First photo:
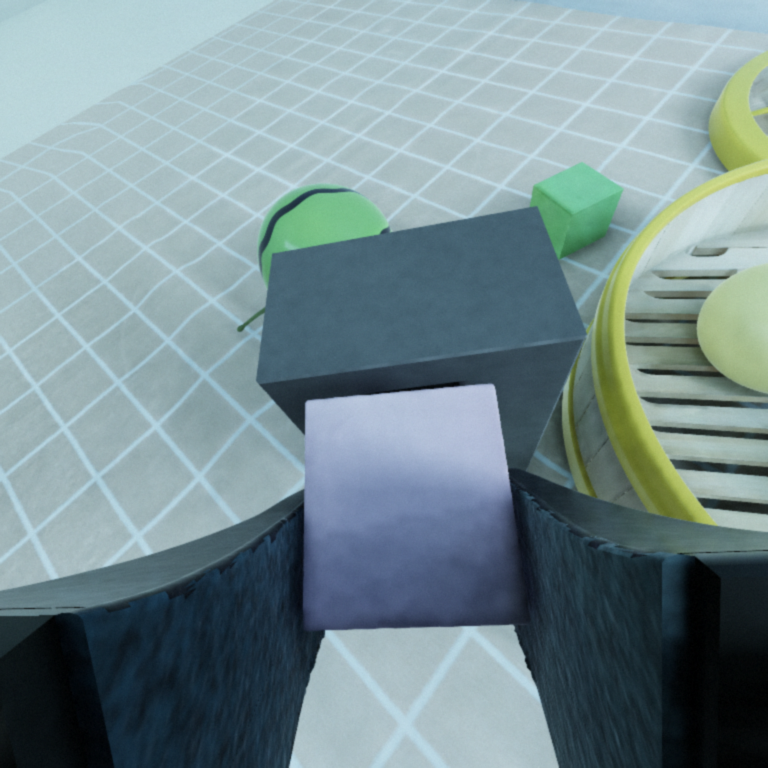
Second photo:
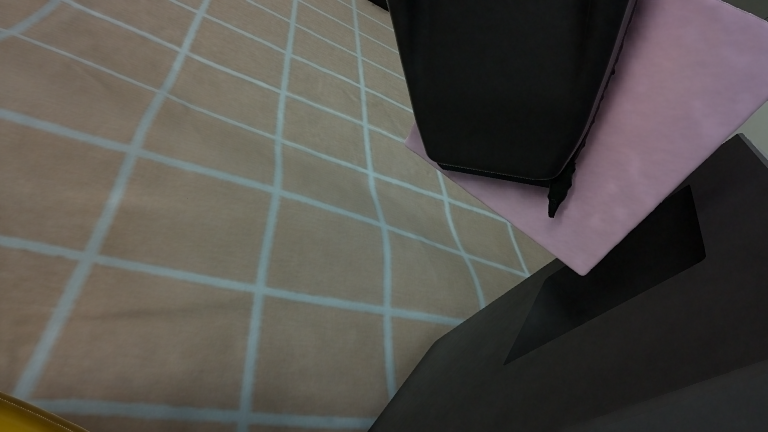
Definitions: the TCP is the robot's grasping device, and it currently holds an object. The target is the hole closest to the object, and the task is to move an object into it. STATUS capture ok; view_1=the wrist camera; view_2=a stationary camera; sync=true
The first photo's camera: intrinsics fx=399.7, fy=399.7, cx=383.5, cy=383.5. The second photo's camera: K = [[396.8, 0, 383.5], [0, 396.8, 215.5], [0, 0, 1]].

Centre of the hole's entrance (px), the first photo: [405, 422]
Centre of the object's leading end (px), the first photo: [405, 414]
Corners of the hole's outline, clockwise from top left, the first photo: [324, 399], [470, 379], [468, 440], [359, 452]
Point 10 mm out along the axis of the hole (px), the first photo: [408, 454]
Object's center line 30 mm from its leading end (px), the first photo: [415, 555]
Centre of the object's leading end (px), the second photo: [681, 158]
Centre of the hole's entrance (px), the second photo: [598, 272]
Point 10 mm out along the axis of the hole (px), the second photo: [562, 236]
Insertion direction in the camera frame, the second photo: [0.67, 0.72, -0.15]
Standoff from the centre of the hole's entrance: 9.5 mm
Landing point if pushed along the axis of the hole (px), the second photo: [727, 199]
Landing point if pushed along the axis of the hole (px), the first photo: [402, 379]
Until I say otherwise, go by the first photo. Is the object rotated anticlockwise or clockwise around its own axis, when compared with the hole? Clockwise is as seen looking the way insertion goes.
Clockwise
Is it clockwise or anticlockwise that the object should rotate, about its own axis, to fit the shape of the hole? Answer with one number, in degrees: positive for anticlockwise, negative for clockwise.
1.9
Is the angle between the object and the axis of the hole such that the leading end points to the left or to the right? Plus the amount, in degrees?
Right, 1.0 degrees
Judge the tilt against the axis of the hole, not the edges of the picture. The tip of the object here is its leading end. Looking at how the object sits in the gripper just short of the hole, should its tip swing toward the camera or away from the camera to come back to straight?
Its tip should swing 10.2° away from the camera.
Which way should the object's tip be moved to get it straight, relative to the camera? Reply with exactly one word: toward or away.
away
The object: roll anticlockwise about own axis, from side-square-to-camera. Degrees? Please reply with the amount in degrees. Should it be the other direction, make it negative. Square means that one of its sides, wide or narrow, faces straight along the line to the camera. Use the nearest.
3.5
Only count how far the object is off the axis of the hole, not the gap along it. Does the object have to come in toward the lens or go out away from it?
out
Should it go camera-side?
No.
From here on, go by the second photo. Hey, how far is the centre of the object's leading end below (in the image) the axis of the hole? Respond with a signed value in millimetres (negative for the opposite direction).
-23.5
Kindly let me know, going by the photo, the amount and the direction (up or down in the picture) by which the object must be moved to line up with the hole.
Down, 23.5 mm
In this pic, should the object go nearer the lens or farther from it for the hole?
Farther
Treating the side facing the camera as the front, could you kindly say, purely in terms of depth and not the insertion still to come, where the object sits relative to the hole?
In front of it
